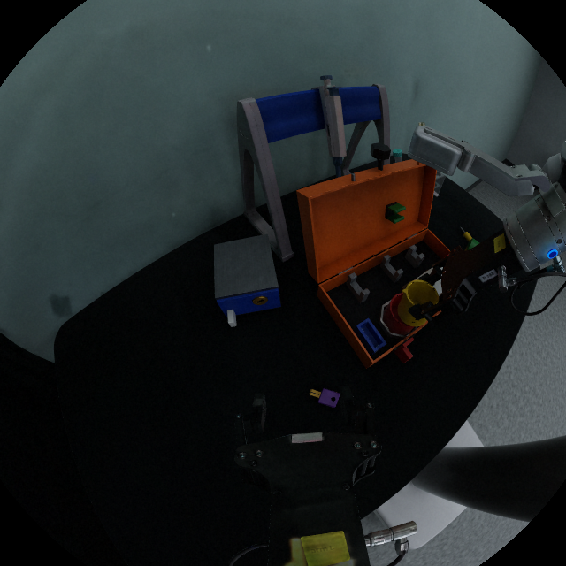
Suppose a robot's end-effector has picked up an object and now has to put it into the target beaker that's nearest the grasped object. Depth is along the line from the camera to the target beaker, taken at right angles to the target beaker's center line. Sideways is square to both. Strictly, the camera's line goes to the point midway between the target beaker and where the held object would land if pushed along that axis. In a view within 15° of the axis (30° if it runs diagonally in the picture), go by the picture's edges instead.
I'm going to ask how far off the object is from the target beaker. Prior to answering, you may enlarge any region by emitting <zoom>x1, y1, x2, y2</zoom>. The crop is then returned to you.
<zoom>360, 250, 460, 350</zoom>
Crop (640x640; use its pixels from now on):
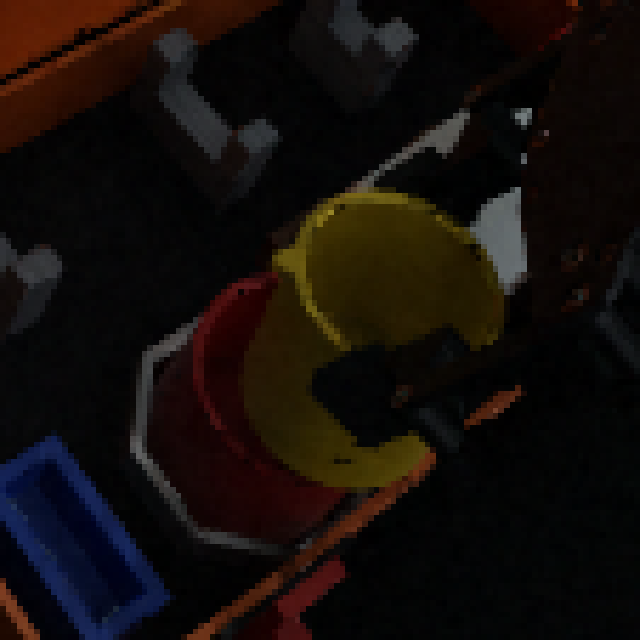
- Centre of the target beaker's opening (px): [300, 376]
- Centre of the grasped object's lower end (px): [339, 397]
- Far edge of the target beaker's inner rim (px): [356, 311]
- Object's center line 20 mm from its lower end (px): [367, 345]
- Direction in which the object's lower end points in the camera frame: [0.12, 0.64, 0.76]
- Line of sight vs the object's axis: 39°
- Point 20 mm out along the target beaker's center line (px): [333, 335]
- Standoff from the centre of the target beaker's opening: 15 mm
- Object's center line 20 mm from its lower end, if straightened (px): [375, 355]
